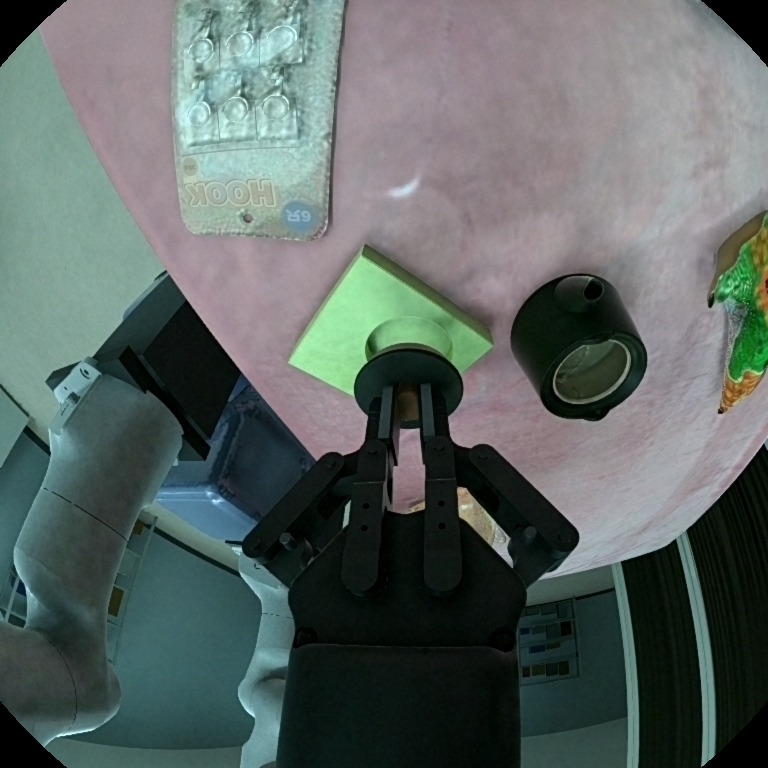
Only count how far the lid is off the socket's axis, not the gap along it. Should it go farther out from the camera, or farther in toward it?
Farther out from the camera, 16.4 mm.

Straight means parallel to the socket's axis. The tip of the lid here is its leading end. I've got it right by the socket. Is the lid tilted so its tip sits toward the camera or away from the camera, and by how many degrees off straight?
Tip away from the camera, 2°

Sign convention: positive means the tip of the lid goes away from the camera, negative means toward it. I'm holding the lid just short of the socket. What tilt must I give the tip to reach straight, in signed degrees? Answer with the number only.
-2

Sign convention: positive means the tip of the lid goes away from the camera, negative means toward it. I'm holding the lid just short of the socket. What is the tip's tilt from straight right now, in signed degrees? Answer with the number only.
2
